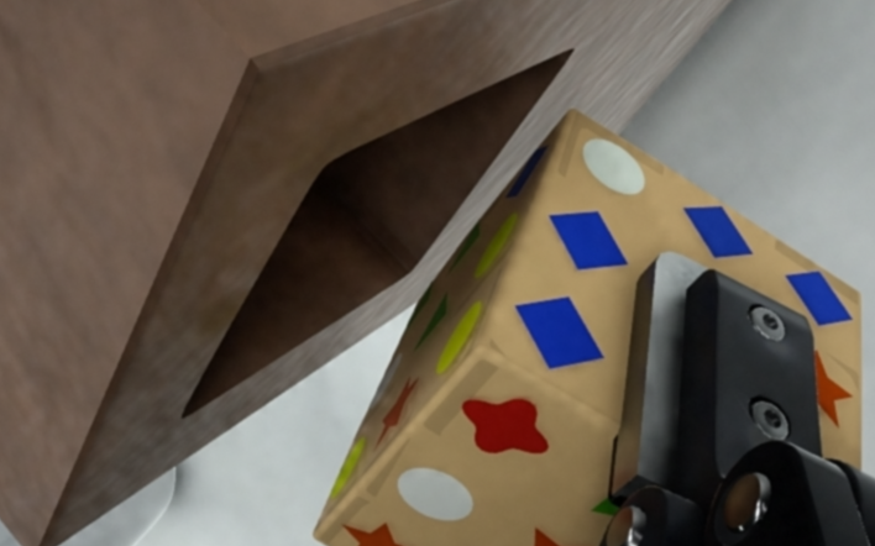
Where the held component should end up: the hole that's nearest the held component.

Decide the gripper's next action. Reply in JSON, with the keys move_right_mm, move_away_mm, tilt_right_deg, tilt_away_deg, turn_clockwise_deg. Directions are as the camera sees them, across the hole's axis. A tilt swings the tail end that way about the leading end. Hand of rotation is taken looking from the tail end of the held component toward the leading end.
{"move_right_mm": 2.4, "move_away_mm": 0.5, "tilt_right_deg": -15, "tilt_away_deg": -16, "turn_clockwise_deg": 1}
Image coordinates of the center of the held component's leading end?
(434, 318)
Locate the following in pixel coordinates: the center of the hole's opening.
(377, 233)
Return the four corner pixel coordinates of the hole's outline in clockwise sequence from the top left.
(318, 166), (582, 40), (412, 272), (174, 425)
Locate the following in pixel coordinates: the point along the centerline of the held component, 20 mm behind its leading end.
(548, 387)
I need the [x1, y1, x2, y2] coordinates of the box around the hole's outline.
[174, 40, 582, 425]
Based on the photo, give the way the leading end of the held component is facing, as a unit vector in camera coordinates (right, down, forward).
[-0.85, -0.52, -0.11]
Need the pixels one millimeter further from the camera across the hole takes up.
1.6
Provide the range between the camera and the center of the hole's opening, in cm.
15.5 cm
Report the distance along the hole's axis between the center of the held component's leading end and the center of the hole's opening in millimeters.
15 mm
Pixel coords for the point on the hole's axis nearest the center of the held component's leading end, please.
(447, 307)
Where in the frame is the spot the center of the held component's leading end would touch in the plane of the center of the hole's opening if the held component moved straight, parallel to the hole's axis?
(365, 244)
